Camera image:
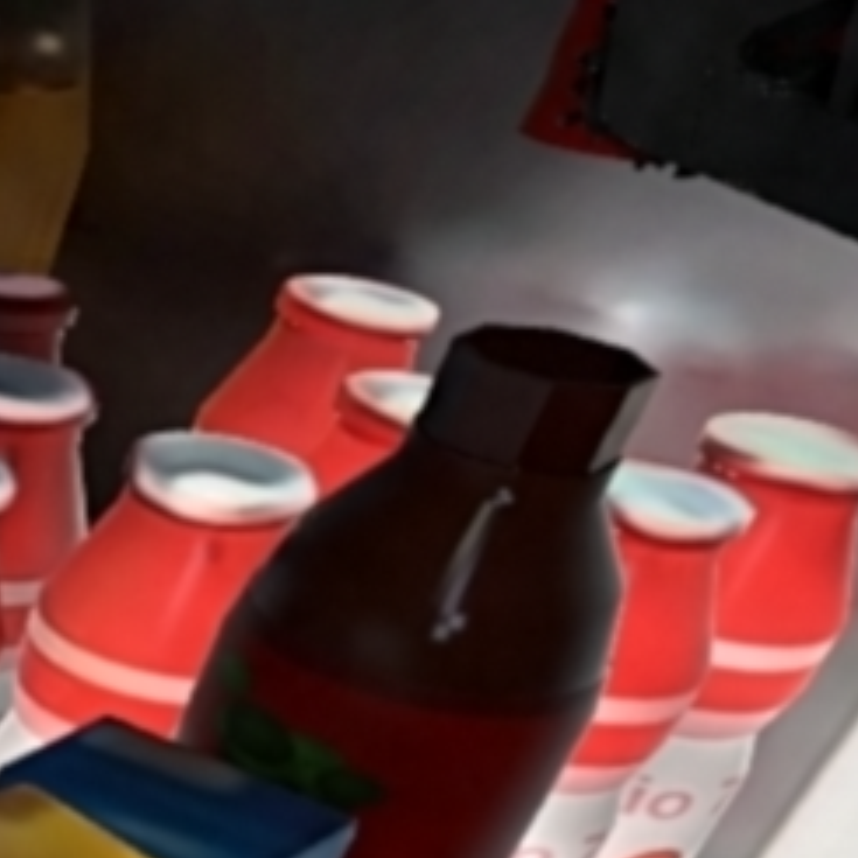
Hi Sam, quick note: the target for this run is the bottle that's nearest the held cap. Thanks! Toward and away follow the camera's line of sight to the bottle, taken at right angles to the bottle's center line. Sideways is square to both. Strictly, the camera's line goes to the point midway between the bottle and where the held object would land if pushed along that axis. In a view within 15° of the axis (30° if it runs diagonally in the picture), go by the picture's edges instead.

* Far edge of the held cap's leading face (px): (669, 116)
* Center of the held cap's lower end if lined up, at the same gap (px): (662, 135)
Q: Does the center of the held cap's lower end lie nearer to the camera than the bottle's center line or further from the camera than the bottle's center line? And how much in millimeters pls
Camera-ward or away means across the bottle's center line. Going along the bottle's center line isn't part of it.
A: 2.2 mm nearer
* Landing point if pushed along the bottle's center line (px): (548, 358)
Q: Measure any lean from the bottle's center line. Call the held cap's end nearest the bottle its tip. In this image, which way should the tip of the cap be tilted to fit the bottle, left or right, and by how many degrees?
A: Left, 3 degrees
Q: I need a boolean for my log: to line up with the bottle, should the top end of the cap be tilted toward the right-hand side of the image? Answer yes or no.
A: yes
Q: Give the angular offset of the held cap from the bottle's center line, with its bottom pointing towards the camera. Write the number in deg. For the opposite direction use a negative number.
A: 1
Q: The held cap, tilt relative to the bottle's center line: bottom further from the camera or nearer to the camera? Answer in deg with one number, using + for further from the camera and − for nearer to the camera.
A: -1
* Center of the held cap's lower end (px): (657, 138)
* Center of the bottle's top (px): (553, 354)
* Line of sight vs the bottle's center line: 75°
